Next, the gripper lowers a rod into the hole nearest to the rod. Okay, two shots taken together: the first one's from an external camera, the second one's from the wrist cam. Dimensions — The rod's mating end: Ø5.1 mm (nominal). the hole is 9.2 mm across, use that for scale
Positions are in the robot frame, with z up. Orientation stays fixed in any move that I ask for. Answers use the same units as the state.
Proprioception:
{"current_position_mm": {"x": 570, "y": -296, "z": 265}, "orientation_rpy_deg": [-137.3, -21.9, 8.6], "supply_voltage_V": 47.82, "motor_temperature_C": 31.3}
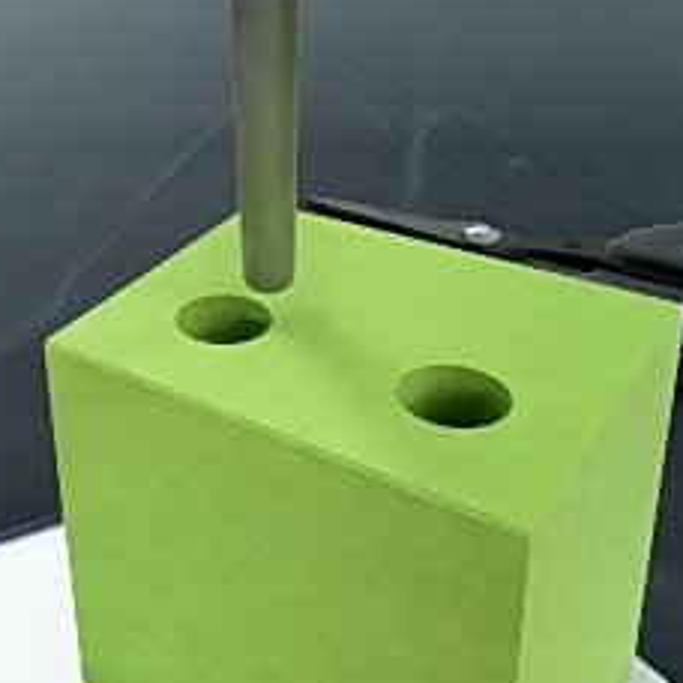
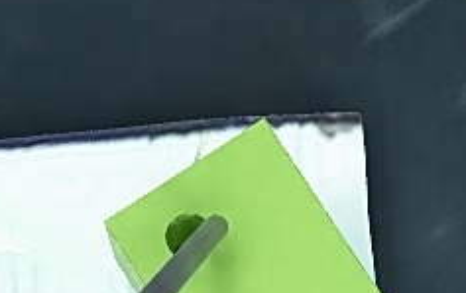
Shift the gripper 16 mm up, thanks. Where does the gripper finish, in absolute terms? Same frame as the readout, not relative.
{"x": 570, "y": -296, "z": 281}

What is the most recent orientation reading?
[-137.3, -21.9, 8.6]

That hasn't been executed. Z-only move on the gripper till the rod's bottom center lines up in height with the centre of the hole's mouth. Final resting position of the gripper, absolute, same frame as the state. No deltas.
{"x": 570, "y": -296, "z": 262}
